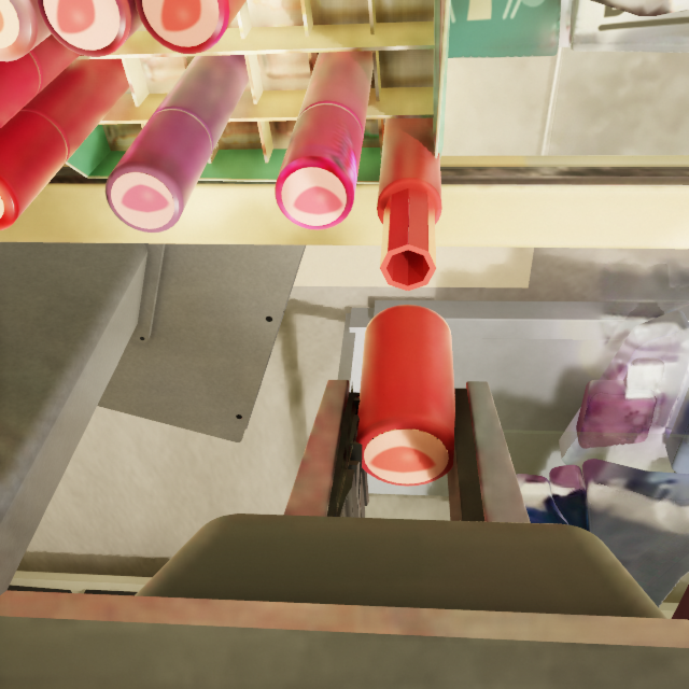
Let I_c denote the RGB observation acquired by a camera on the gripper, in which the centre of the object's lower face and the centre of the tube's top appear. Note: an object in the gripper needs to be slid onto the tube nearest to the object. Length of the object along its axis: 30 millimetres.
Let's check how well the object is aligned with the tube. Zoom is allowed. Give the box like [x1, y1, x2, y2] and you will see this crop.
[180, 60, 560, 440]
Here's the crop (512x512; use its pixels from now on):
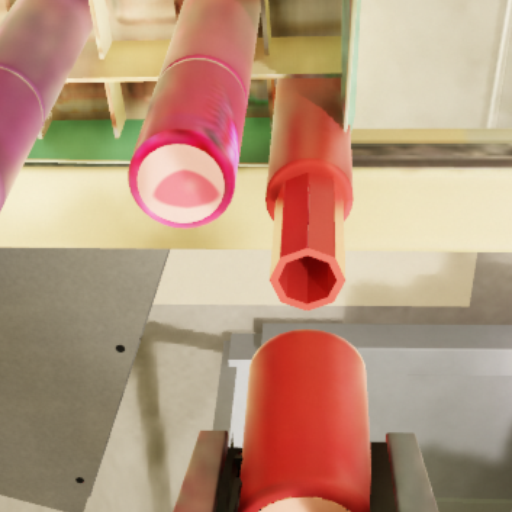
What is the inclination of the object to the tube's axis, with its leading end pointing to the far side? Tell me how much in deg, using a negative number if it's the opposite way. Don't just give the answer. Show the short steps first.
If it were straight, the object would be seen about 40° from end-on
It's seen about 41° from end-on
Its rear end leans 41 - 40 = 1° to the far side, so its leading end points to the near side
=> -1
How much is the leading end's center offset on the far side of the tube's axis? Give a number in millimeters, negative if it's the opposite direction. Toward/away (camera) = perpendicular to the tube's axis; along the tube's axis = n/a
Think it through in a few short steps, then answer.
Leading end at [307, 373], tube at [307, 280]
Gap along the axis ≈ 28.9 mm
Pushed straight on, it lands at [309, 263]
Its miss has a component of 17.2 px to the near side
Scale that way ≈ 4.91 px/mm
Offset = 17.2 / 4.91 = 3.5 mm
=> -3.5
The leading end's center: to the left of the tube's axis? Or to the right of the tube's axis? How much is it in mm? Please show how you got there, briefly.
Leading end at [307, 373], tube at [307, 280]
Gap along the axis ≈ 28.9 mm
Pushed straight on, it lands at [309, 263]
Its miss has a component of 1.7 px right
Scale that way ≈ 5.9 px/mm
Offset = 1.7 / 5.9 = 0.3 mm
=> right, 0.3 mm
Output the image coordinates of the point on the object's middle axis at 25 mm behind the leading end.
[305, 503]
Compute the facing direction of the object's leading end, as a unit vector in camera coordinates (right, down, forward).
[0.08, -0.66, 0.75]
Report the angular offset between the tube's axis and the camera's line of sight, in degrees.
34°
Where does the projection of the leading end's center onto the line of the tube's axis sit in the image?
[304, 391]
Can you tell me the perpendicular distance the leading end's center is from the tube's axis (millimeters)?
3.5 mm
